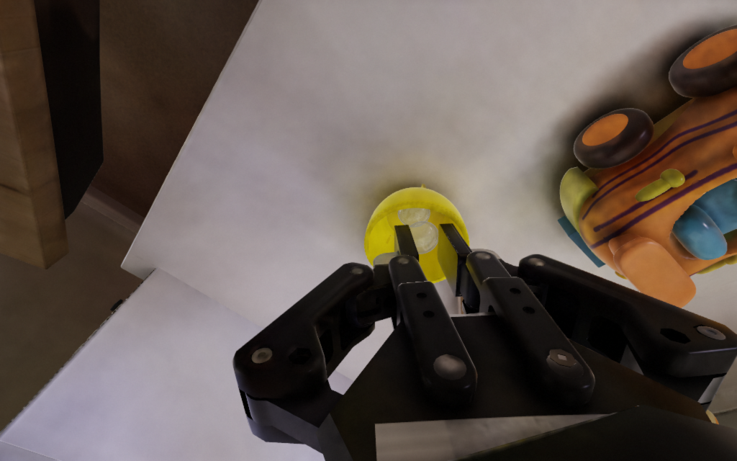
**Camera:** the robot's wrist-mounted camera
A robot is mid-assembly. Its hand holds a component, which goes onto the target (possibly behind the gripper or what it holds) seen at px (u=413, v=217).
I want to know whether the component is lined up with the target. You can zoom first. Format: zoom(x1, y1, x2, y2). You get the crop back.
zoom(350, 170, 450, 270)
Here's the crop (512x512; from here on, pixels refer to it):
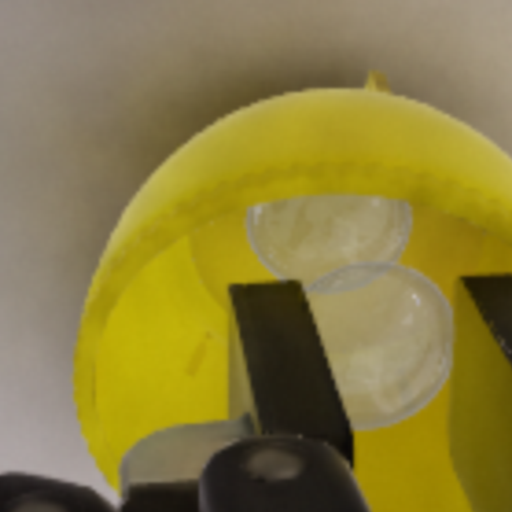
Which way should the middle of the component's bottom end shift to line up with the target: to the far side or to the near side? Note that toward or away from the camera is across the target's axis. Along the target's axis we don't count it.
far side
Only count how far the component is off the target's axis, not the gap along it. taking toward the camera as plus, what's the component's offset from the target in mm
+4.4 mm
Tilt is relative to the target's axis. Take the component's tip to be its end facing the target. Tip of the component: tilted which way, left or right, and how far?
9° to the left
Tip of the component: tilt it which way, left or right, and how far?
9° to the right
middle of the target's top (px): [328, 244]
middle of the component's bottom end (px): [362, 333]
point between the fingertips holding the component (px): [369, 367]
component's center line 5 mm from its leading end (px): [370, 360]
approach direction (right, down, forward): [0.11, -0.59, 0.80]
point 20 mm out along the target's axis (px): [328, 345]
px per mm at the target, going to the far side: 7.0
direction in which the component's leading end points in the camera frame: [-0.04, -0.56, 0.83]
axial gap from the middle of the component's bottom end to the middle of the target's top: 23.7 mm
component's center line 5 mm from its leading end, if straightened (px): [362, 362]
